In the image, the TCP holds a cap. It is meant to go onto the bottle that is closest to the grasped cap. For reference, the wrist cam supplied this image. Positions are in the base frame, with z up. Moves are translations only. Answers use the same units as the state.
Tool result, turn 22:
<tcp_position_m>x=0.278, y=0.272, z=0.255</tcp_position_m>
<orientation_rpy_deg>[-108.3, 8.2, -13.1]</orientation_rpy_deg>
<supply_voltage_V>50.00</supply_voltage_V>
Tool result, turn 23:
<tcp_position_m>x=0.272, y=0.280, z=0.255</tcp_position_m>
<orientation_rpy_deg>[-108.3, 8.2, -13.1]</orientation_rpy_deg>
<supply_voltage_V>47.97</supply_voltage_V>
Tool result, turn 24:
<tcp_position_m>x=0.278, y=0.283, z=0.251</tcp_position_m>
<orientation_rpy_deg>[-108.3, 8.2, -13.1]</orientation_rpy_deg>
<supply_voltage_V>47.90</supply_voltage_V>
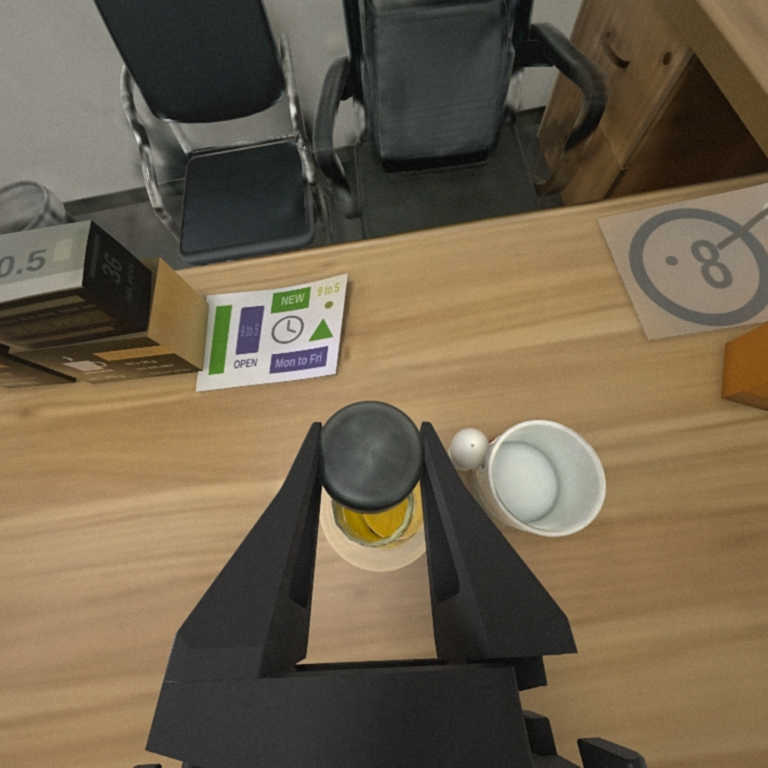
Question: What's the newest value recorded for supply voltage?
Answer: 47.90 V
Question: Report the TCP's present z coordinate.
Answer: 0.251 m
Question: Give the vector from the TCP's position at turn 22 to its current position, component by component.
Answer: x=0.000, y=0.011, z=-0.004
